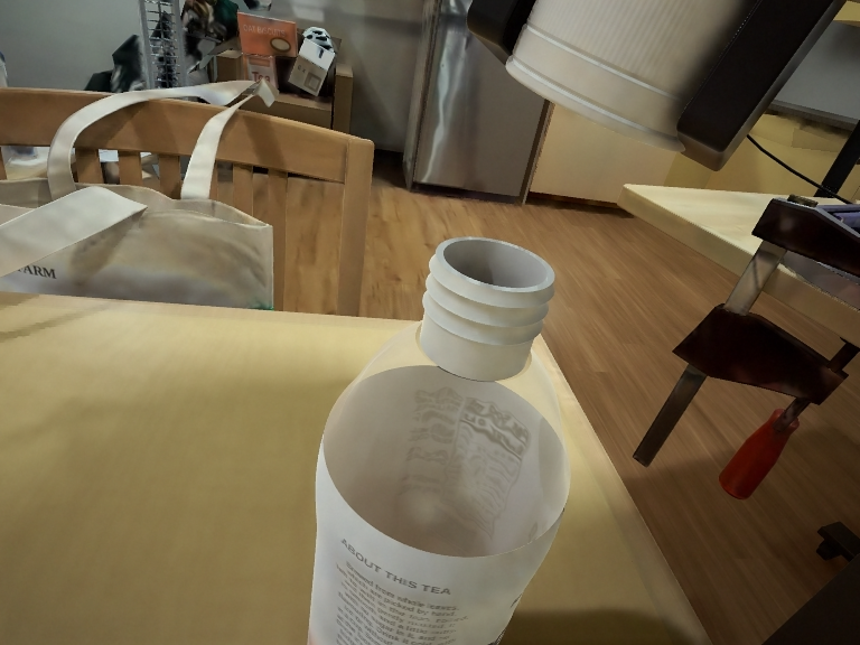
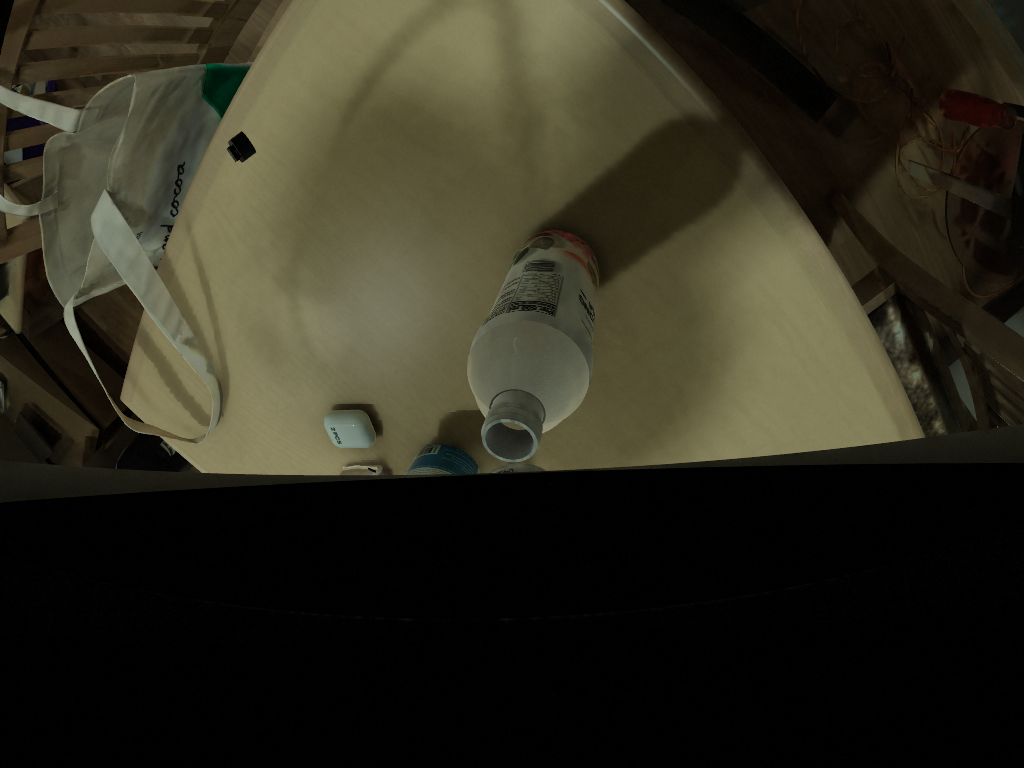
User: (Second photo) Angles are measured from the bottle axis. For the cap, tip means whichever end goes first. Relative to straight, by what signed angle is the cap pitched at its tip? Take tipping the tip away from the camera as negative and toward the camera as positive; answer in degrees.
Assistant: -4.3°

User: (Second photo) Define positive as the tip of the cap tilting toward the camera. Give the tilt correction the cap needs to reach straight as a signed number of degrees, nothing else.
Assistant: 4.3

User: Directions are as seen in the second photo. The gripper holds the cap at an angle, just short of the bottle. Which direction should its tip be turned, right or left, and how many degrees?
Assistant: Right, 10.6 degrees

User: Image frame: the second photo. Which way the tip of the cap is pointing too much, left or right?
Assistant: It points too much to the left.

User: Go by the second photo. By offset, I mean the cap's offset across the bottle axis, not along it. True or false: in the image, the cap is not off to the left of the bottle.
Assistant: True

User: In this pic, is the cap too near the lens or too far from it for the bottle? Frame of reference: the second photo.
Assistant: Too near
